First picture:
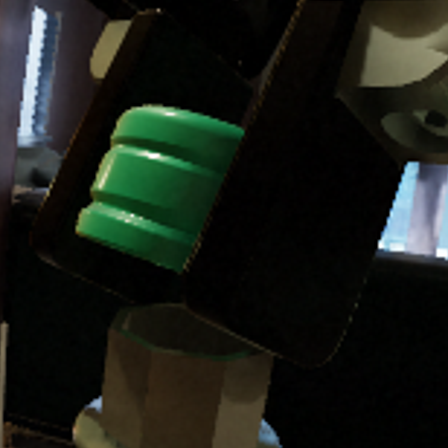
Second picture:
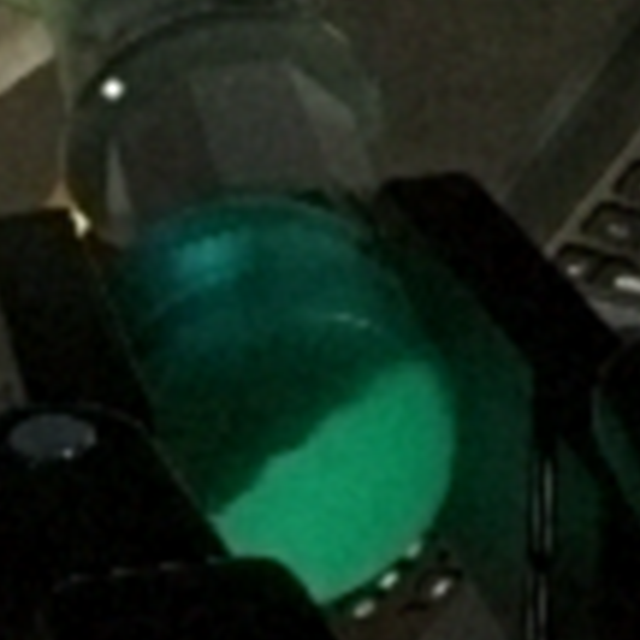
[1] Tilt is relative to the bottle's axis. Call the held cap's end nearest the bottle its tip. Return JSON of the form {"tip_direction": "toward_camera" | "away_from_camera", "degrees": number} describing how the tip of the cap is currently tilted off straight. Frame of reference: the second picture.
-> {"tip_direction": "away_from_camera", "degrees": 18}
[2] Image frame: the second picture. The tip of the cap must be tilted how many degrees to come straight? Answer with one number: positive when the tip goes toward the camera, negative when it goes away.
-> +18°
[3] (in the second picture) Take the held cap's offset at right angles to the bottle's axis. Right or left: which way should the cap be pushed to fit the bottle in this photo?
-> It should be pushed to the right.
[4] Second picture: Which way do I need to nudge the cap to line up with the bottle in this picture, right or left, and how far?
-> Right, 3.8 mm
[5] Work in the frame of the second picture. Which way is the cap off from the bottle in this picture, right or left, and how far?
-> Left, 3.8 mm
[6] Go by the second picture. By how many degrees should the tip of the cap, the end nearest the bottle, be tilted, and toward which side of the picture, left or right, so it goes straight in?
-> 4° to the right
